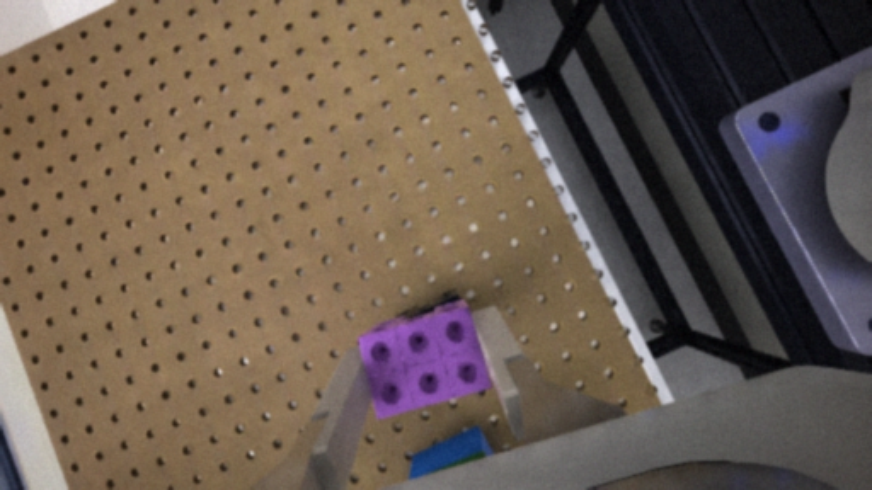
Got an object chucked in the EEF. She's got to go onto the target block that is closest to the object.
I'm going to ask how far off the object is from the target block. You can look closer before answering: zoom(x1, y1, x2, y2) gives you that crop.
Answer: zoom(330, 240, 530, 440)
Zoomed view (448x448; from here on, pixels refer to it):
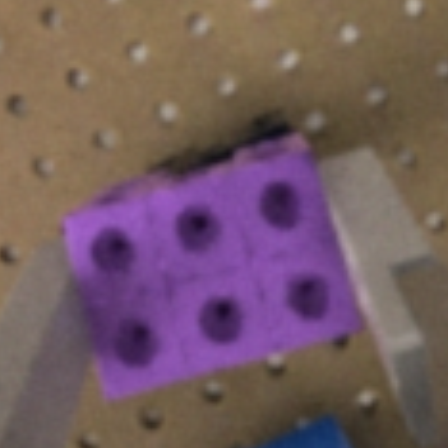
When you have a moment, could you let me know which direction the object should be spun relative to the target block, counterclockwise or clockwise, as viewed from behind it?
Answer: Counterclockwise
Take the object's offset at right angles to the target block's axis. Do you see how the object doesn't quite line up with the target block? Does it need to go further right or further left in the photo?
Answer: It needs to go further right.
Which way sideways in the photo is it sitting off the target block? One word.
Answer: left
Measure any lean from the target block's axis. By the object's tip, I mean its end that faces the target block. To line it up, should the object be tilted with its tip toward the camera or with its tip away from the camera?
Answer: Tilt it 4° with its tip toward the camera.
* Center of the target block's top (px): [233, 216]
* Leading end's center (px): [221, 229]
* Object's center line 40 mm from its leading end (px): [209, 273]
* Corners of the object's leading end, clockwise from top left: [104, 187], [300, 132], [341, 272], [139, 328]
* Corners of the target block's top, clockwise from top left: [124, 195], [287, 119], [344, 238], [179, 313]
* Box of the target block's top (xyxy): [124, 119, 344, 313]
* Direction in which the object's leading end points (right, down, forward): [0.04, 0.10, 0.99]
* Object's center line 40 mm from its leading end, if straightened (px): [208, 287]
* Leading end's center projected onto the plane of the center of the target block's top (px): [224, 215]
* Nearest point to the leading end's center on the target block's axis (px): [230, 230]
